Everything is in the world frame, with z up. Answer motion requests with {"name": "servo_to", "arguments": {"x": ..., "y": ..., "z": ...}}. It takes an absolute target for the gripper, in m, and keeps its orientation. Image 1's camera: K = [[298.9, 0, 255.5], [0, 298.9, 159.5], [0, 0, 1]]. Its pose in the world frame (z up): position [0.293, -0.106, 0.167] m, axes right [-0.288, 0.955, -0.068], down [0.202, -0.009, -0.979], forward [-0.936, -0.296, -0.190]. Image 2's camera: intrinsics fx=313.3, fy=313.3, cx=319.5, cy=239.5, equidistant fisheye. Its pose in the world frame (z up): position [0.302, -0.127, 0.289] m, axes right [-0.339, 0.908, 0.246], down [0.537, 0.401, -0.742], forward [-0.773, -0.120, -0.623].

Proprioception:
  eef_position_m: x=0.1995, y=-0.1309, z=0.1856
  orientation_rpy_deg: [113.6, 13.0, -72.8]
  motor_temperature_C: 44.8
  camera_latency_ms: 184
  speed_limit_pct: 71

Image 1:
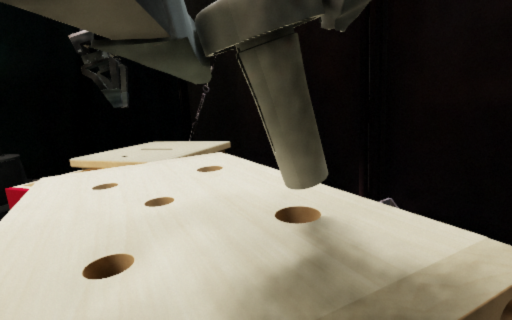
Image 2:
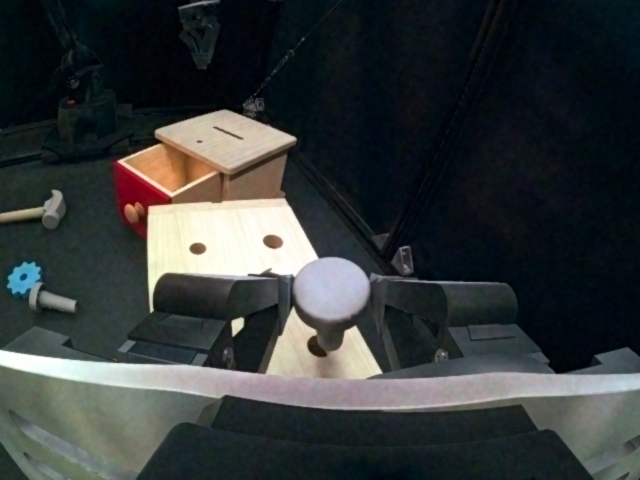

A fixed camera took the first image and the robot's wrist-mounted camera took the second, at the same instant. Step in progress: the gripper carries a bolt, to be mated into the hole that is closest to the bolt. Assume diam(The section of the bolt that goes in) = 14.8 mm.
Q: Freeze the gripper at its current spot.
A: {"name": "servo_to", "arguments": {"x": 0.1995, "y": -0.1309, "z": 0.1856}}
